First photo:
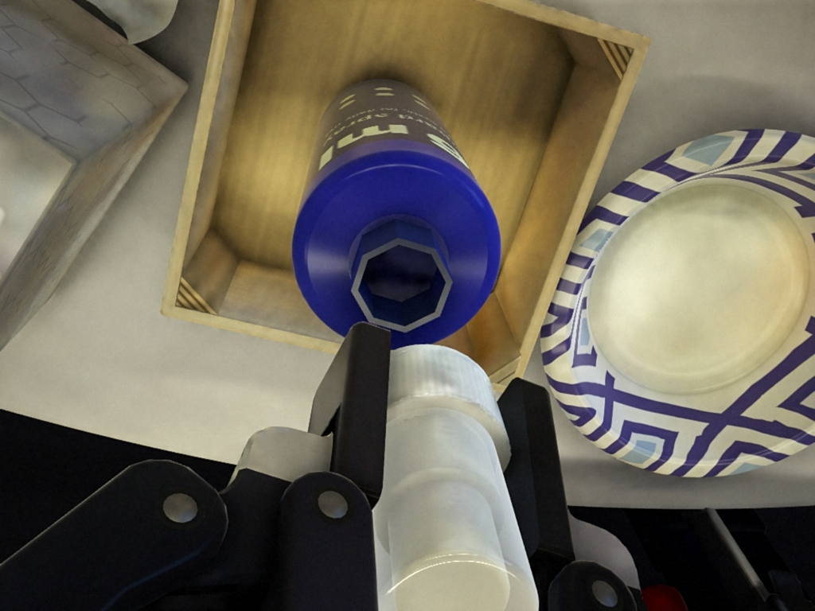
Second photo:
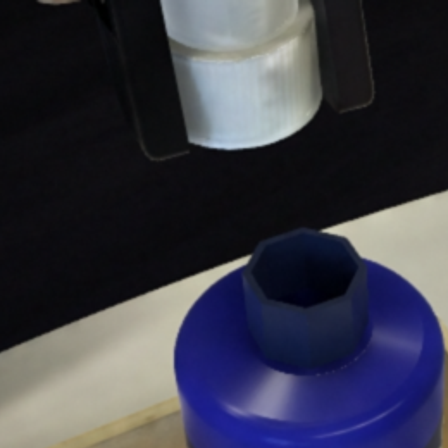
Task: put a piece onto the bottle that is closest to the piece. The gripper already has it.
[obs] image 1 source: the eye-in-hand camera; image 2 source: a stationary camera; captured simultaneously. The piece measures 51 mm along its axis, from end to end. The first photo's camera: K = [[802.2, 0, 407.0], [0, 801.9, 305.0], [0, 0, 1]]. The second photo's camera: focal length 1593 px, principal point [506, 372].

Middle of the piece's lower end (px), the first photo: [421, 410]
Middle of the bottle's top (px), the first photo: [401, 286]
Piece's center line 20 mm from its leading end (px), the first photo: [432, 475]
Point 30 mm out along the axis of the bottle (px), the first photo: [409, 346]
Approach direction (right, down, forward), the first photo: [-0.06, -0.39, 0.92]
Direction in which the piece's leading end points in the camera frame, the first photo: [-0.07, -0.40, 0.91]
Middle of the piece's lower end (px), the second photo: [238, 95]
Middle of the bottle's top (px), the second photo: [305, 269]
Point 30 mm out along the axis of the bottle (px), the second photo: [296, 139]
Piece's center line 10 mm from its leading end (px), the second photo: [232, 46]
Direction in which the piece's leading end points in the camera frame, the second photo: [-0.02, 0.67, 0.74]
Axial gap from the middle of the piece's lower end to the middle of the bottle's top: 33 mm
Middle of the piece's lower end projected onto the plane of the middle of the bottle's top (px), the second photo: [253, 242]
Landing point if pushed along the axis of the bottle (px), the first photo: [410, 334]
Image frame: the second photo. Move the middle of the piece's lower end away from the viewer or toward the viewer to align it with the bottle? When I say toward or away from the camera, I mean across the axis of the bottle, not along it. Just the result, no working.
Toward
